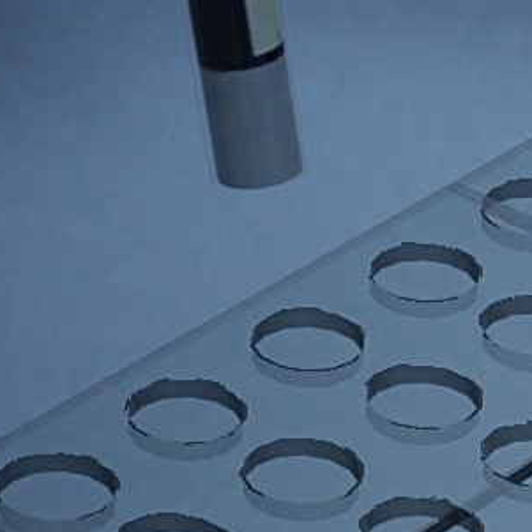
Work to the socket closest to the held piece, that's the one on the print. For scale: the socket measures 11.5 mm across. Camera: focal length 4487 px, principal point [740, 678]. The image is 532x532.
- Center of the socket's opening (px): [301, 471]
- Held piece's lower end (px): [260, 172]
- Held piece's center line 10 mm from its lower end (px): [244, 73]
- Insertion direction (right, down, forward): [-0.07, 0.80, 0.60]
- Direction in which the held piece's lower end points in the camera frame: [0.10, 0.87, 0.48]
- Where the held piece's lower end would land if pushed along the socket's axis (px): [257, 463]

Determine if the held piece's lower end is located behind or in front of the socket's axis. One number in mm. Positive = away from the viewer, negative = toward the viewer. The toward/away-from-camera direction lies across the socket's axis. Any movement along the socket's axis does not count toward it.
1.2

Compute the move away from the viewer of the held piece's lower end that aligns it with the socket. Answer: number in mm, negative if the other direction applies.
-1.2

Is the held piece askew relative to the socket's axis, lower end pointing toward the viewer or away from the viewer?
Toward

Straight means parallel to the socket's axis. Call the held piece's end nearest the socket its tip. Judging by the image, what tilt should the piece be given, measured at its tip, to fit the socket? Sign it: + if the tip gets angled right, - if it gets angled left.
-9°

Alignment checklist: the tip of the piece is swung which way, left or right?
right
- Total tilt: 13°
